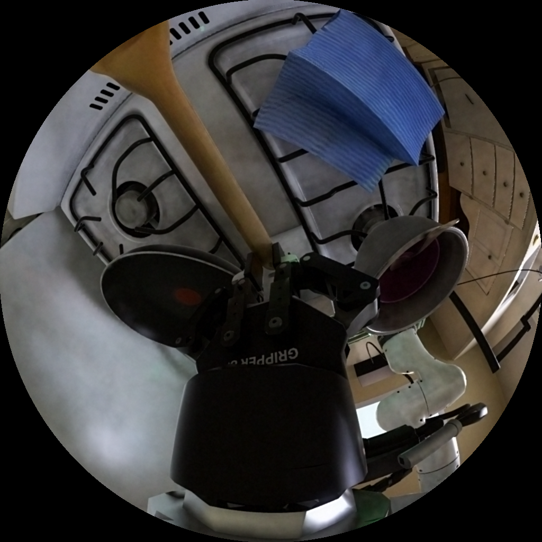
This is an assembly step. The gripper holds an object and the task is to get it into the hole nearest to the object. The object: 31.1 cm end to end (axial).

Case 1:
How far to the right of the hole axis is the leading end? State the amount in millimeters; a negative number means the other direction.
0

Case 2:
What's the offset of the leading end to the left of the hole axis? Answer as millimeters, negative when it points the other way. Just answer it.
0

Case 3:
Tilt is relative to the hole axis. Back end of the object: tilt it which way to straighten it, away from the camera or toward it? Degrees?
Away from the camera, 10.5°

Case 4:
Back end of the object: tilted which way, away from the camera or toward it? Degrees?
Toward the camera, 10.5°

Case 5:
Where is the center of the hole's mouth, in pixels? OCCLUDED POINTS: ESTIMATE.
[277, 273]

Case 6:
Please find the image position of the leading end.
[274, 268]

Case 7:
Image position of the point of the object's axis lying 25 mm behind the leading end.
[264, 252]

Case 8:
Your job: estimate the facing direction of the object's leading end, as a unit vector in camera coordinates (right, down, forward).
[0.38, 0.57, 0.73]

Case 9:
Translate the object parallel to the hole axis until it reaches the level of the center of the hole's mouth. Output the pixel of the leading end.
[276, 272]
